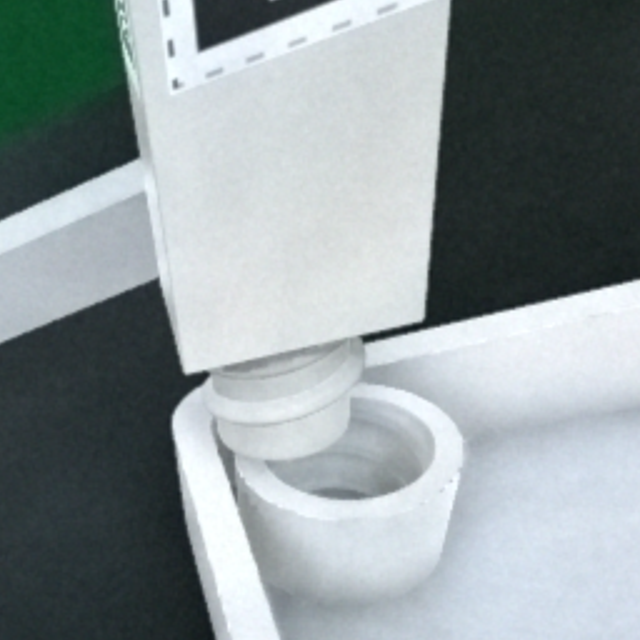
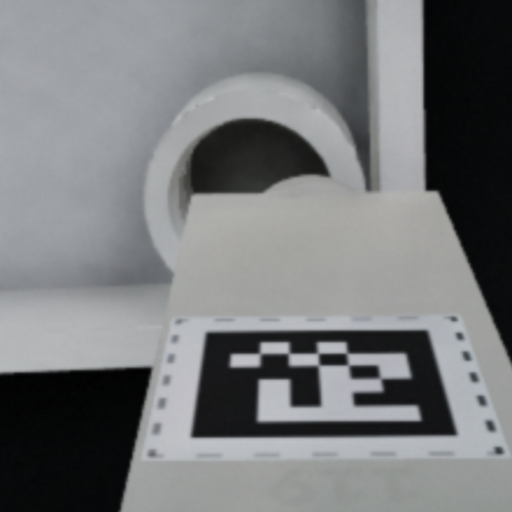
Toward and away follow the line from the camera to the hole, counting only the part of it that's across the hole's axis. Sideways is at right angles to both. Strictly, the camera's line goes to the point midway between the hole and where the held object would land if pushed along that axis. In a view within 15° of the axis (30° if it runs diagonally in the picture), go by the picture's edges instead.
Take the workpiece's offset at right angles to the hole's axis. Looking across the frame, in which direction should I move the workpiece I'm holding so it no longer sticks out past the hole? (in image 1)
To the right.
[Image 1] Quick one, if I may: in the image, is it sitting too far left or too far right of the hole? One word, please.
left
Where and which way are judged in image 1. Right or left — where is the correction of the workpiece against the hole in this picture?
Right
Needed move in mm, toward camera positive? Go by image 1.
2.9 mm
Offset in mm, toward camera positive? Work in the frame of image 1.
-2.9 mm
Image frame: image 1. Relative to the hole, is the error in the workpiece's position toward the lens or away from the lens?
Away from the lens
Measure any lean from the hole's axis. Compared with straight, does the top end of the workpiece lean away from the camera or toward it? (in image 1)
away
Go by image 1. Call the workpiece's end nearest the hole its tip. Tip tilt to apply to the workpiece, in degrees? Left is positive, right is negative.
+2°
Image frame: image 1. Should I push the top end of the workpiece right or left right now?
Right
